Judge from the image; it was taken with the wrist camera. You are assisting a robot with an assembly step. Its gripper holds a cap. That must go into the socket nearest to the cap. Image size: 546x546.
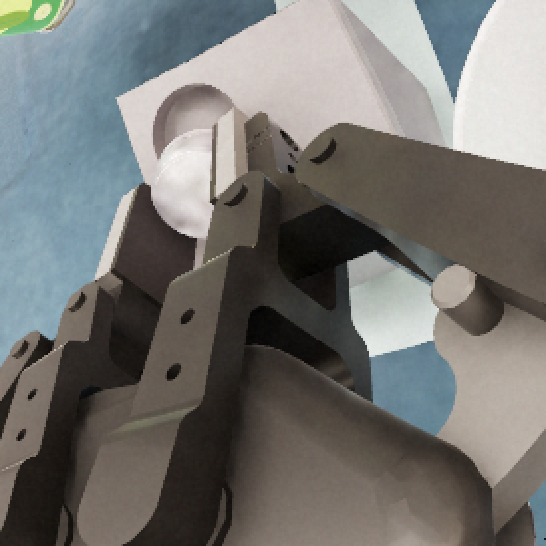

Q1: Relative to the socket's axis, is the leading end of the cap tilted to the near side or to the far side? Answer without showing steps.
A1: far side
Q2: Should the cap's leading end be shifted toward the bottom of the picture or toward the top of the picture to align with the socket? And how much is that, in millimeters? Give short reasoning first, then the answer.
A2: Leading end at (209, 175), socket at (195, 134)
Gap along the axis ≈ 10.1 mm
Pushed straight in, it lands at (224, 172)
Its miss has a component of 40.6 px toward the bottom of the picture
Scale that way ≈ 3.41 px/mm
Offset = 40.6 / 3.41 = 11.9 mm
Answer: 11.9 mm up
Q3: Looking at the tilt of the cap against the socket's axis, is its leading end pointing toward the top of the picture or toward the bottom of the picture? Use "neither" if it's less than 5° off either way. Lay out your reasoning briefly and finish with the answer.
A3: Leading end at (209, 175)
10 mm back along its center line: (204, 193)
If it were straight, that would be at (191, 178)
The difference has a component of 15.9 px toward the bottom of the picture
At about 3.88 px/mm, that's 15.9 / 3.88 = 4.1 mm
Its rear end leans asin(4.1 / 10) = 24° that way, so its leading end points toward the top of the picture
Answer: up
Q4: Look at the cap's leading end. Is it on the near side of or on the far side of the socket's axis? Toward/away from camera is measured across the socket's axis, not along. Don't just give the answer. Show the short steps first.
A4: Leading end at (209, 175), socket at (195, 134)
Gap along the axis ≈ 10.1 mm
Pushed straight in, it lands at (224, 172)
Its miss has a component of 24.9 px to the near side
Scale that way ≈ 3.11 px/mm
Offset = 24.9 / 3.11 = 8.0 mm
Answer: near side
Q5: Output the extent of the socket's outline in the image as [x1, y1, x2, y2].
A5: [152, 83, 243, 185]
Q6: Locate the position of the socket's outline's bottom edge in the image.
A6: (201, 185)
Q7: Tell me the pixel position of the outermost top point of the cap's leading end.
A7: (200, 128)
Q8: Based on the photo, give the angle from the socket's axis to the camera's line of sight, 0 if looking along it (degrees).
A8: 28
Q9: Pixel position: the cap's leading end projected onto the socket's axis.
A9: (178, 135)
